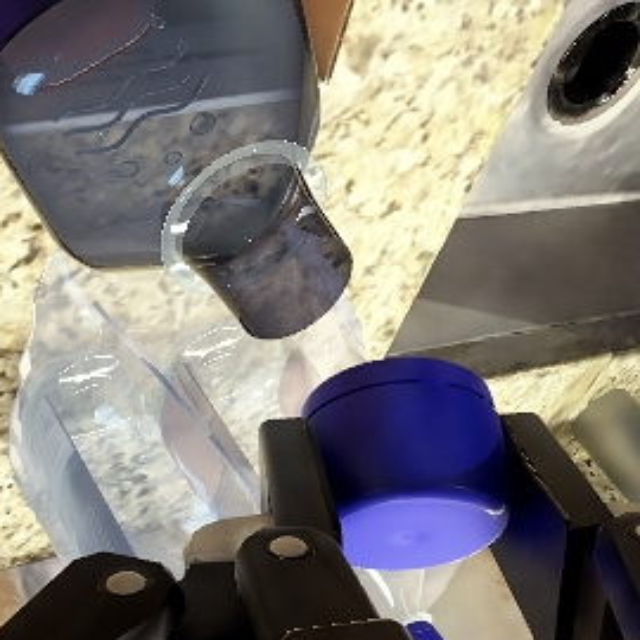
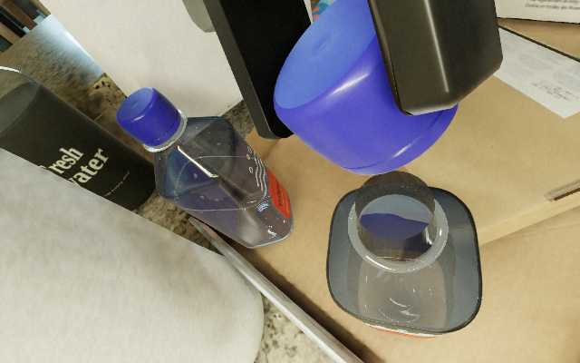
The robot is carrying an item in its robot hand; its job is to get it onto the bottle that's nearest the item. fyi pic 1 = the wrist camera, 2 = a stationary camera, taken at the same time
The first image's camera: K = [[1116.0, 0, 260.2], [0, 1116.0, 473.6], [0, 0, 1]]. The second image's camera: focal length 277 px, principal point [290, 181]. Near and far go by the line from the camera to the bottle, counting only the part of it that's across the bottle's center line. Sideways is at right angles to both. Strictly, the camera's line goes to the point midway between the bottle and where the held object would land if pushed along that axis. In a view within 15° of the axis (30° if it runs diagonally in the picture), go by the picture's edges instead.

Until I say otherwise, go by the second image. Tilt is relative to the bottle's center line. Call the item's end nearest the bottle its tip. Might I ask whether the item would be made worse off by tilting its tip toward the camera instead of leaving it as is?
Yes
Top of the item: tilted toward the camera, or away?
Away
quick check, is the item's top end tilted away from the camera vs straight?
yes
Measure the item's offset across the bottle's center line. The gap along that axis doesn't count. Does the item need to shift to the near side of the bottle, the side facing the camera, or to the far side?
near
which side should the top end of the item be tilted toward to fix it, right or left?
right
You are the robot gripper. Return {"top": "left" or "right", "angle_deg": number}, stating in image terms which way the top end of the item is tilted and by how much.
{"top": "left", "angle_deg": 27}
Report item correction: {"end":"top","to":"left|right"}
{"end":"top","to":"right"}
